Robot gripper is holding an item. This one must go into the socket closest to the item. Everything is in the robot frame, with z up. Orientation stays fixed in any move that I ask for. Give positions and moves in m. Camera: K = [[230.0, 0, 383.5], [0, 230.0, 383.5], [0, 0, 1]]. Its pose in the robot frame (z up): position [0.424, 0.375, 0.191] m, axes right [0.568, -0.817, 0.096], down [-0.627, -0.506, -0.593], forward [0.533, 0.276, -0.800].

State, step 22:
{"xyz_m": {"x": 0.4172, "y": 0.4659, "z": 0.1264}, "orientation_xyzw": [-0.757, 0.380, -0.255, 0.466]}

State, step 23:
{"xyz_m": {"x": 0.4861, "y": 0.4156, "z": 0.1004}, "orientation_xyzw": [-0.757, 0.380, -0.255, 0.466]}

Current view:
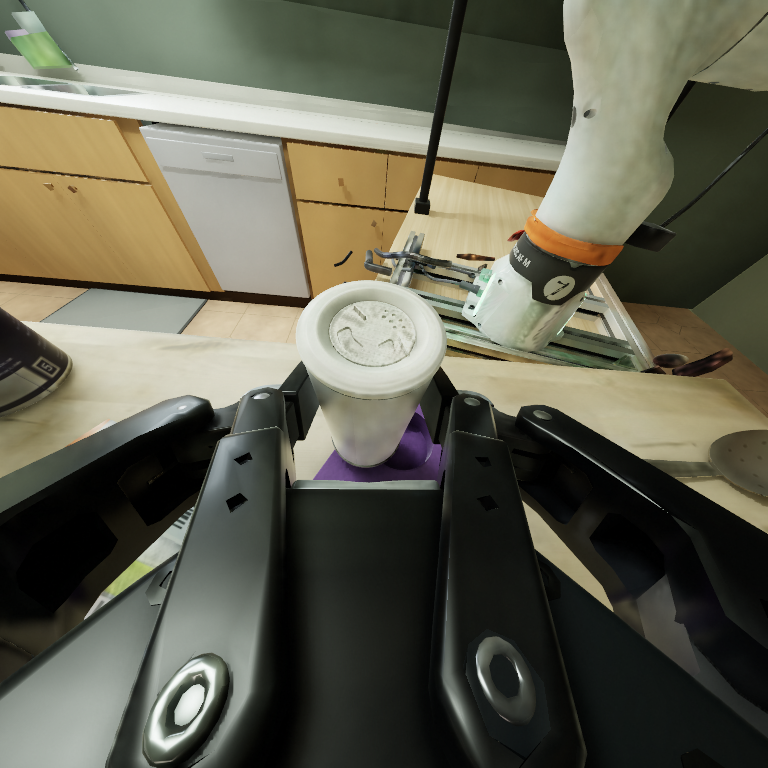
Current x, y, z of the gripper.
{"x": 0.4861, "y": 0.4156, "z": 0.1004}

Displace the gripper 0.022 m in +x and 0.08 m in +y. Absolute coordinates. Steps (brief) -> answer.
Now at {"x": 0.4861, "y": 0.4156, "z": 0.1004}
Move by {"x": 0.0220, "y": 0.0800, "z": 0.0000}
x: 0.4861 + 0.0220 = 0.5081
y: 0.4156 + 0.0800 = 0.4956
z: 0.1004 + 0.0000 = 0.1004
Answer: {"x": 0.5081, "y": 0.4956, "z": 0.1004}
